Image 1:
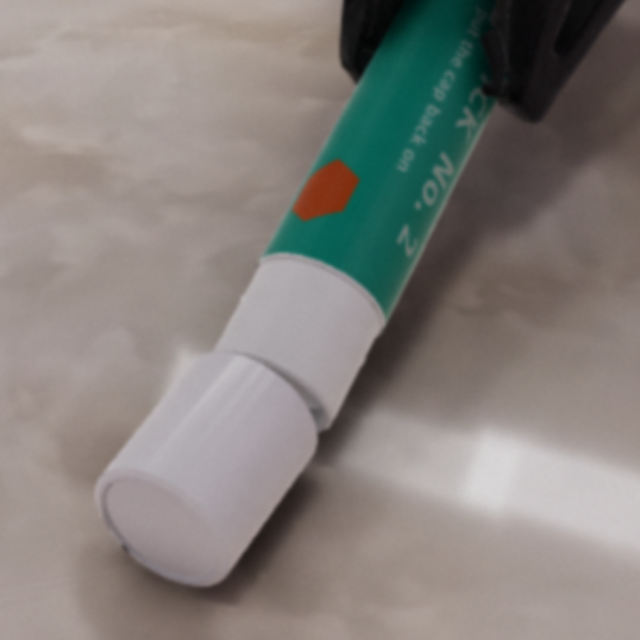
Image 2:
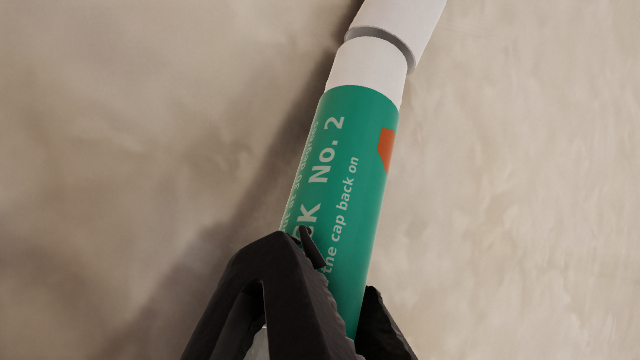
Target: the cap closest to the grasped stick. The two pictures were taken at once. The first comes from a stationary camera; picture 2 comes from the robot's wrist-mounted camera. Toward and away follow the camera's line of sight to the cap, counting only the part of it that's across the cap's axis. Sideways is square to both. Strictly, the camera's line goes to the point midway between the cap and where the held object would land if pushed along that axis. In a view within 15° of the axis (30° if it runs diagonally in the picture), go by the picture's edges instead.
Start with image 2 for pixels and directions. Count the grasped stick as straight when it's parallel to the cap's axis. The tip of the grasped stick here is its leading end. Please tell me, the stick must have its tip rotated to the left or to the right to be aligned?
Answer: To the right.
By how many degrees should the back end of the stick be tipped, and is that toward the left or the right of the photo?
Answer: 10°, toward the left.
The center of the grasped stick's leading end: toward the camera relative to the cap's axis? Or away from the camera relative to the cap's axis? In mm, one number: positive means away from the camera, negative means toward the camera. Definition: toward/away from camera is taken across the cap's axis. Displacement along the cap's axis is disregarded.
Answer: -0.2
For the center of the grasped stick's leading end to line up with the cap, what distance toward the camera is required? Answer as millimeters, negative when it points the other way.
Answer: -0.2
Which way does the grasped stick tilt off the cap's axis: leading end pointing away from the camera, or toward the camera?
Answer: away
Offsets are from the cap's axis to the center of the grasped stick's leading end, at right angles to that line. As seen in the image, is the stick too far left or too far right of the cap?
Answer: Too far left
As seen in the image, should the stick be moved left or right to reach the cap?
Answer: Right
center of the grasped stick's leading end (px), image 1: [268, 395]
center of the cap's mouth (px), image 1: [250, 411]
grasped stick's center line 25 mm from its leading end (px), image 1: [346, 246]
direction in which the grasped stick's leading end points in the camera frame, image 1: [-0.45, 0.76, -0.47]
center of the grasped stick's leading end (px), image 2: [371, 63]
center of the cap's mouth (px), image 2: [379, 53]
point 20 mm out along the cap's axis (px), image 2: [345, 118]
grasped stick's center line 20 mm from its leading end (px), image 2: [354, 127]
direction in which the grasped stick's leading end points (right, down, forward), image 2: [0.24, -0.84, 0.49]
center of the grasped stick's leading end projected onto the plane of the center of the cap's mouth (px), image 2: [377, 52]
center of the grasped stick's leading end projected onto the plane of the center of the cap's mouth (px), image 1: [254, 413]
